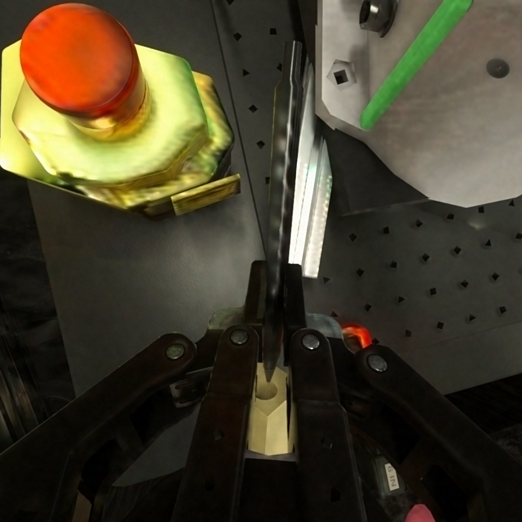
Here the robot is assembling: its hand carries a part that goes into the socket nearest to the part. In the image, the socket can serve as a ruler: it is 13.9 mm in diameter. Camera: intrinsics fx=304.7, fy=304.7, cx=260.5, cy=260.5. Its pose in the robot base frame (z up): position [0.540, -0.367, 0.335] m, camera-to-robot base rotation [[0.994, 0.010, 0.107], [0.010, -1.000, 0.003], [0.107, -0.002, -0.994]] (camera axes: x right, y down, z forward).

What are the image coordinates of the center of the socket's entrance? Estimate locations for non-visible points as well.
x=264, y=389

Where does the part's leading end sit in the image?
x=268, y=380

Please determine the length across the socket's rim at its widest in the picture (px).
26 px

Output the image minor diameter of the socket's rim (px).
20 px

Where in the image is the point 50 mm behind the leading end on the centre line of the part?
x=274, y=294

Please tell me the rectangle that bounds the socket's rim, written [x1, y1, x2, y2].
[251, 379, 277, 400]

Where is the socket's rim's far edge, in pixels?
x=265, y=380

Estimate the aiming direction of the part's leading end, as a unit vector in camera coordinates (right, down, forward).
[-0.05, 0.92, 0.39]

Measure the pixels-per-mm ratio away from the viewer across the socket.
1.4

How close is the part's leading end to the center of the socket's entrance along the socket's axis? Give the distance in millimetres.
9 mm

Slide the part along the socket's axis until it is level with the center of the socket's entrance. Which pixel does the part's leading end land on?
x=267, y=394

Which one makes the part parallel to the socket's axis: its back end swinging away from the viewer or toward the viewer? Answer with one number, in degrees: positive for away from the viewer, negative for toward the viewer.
0

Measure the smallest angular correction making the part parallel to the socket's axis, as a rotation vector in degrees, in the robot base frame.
[0, 0, 0]

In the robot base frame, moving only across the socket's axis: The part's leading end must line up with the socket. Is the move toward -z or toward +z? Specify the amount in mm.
-z, 3 mm

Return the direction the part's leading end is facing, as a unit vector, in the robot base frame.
[0.00, -0.92, -0.39]

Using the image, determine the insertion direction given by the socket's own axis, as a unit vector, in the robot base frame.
[0.00, -0.92, -0.38]

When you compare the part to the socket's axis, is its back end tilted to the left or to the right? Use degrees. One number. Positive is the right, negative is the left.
0

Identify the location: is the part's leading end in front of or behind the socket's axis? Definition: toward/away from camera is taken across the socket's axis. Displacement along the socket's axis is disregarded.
in front

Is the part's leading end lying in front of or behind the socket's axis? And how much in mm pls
in front, 3 mm

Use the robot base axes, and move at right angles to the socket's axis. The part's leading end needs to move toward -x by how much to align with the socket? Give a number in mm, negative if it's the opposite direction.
1

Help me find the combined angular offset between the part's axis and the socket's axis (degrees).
0°

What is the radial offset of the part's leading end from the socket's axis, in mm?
4 mm
